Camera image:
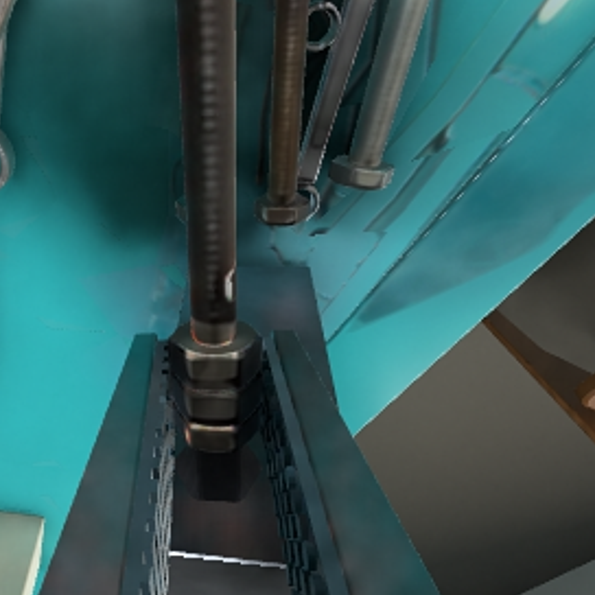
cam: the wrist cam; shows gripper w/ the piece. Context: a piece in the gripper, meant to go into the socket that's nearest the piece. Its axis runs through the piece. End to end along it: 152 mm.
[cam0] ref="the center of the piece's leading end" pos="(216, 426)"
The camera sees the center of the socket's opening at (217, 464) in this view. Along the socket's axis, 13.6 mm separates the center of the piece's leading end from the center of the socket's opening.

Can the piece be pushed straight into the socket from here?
Not yet. Tilt the piece's rear end 11° towards the camera, pivoting on its leading end. Then slide it straight in.
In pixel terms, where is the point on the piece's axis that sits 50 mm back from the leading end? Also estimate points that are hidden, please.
(210, 199)
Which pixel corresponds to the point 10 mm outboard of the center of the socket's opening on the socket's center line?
(216, 437)
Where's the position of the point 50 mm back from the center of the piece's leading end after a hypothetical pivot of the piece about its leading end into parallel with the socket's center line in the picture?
(212, 218)
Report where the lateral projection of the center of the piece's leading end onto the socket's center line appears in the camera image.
(216, 426)
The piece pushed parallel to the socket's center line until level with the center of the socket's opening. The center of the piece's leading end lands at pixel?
(217, 464)
